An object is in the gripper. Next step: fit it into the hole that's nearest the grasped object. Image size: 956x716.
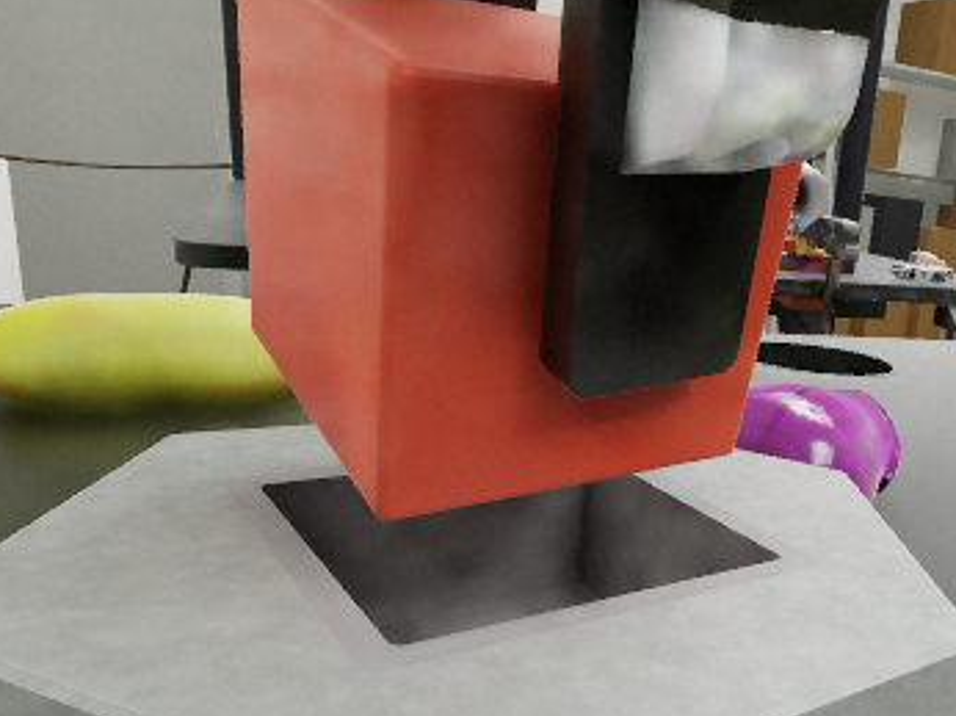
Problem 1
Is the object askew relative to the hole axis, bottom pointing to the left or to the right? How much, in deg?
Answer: 3 deg left

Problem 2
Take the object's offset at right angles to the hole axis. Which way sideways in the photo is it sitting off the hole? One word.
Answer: left

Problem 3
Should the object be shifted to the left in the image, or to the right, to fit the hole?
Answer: It should be shifted to the right.

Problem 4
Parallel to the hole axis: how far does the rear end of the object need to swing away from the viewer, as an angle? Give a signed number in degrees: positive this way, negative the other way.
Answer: 14

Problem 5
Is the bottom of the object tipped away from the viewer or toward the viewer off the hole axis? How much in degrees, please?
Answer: 14 deg away

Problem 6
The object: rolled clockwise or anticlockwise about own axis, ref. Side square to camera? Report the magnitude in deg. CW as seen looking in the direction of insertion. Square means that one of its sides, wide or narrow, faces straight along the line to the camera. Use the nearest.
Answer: 27 deg anticlockwise

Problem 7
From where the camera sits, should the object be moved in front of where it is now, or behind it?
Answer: in front

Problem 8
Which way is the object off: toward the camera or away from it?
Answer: Away from the camera, 10.0 mm.
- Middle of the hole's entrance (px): [518, 521]
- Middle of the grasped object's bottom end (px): [494, 395]
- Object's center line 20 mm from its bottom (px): [508, 250]
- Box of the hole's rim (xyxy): [257, 449, 784, 648]
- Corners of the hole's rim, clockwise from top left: [257, 484], [589, 449], [784, 558], [392, 648]
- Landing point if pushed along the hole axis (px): [491, 494]
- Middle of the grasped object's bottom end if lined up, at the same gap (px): [522, 416]
